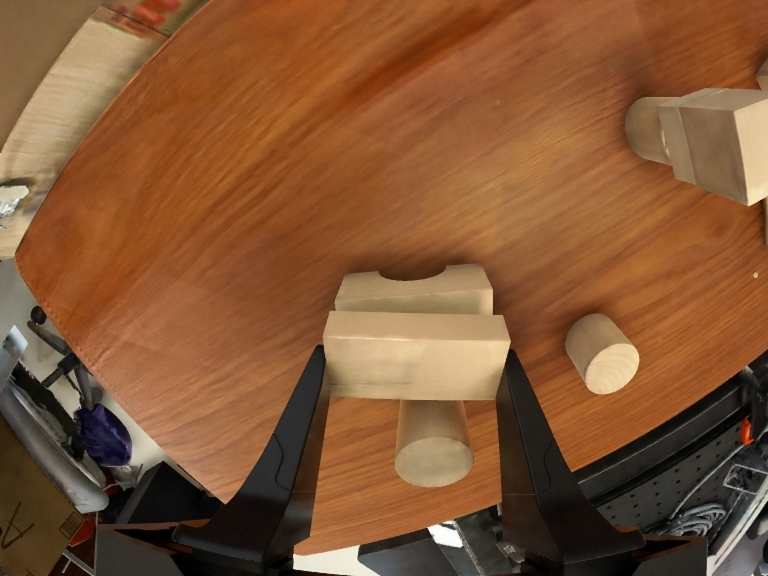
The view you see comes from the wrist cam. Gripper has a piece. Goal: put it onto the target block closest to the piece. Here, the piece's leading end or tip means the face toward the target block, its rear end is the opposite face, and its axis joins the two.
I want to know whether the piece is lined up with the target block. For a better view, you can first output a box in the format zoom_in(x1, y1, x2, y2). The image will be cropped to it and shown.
zoom_in(250, 120, 570, 440)
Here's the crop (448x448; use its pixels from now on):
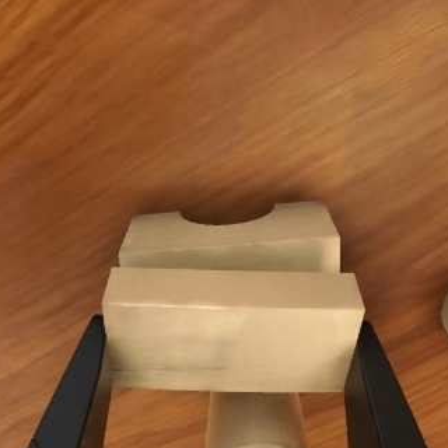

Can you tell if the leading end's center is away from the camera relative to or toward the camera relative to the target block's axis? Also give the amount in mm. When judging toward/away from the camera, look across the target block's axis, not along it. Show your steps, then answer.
Leading end at x=231, y=314, target block at x=232, y=293
Gap along the axis ≈ 11.8 mm
Pushed straight on, it lands at x=230, y=291
Its miss has a component of 1.6 px toward the camera
Scale that way ≈ 3.1 px/mm
Offset = 1.6 / 3.1 = 0.5 mm
Answer: 0.5 mm toward

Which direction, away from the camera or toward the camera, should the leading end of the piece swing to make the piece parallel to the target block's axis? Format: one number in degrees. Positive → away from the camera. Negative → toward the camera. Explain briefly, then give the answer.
If it were straight, the piece would be seen about 32° from end-on
It's seen about 42° from end-on
Its rear end leans 42 - 32 = 10° away from the camera, so its leading end points toward the camera
Answer: 10

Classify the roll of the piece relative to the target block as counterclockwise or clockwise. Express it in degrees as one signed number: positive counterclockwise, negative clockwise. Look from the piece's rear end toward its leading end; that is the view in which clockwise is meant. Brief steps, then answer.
Across its leading end, its midline runs from x=116, y=310 to x=344, y=316
Matched to the target block, that would run from x=118, y=320 to x=346, y=305
So it's rolled about 7° clockwise
Answer: -7

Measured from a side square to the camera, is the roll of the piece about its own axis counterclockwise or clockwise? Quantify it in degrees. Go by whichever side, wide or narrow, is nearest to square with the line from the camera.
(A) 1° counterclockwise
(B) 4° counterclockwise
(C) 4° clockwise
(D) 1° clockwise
C
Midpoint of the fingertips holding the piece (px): x=227, y=325
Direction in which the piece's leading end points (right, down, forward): [0.05, -0.55, 0.83]
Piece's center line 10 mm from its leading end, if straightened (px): x=231, y=336
